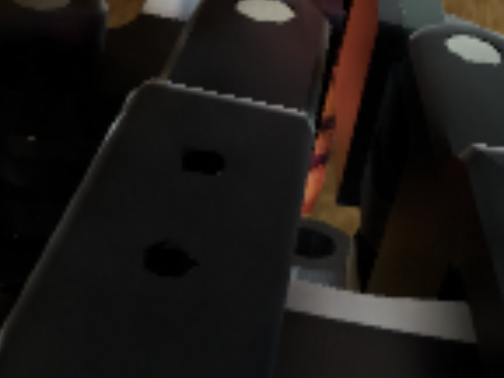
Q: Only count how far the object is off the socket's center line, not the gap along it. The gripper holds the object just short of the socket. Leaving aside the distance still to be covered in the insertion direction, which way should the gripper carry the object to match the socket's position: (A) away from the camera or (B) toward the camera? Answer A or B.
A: A
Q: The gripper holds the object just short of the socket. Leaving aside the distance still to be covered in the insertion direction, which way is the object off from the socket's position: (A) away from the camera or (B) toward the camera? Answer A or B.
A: B
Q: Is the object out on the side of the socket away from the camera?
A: No
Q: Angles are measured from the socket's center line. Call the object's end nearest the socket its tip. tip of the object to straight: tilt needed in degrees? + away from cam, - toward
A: -8°
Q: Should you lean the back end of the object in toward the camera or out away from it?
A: away
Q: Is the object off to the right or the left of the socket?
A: It's off to the left.
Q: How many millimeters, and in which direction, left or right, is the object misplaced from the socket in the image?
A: 4 mm, left
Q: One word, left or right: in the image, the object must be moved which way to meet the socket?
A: right
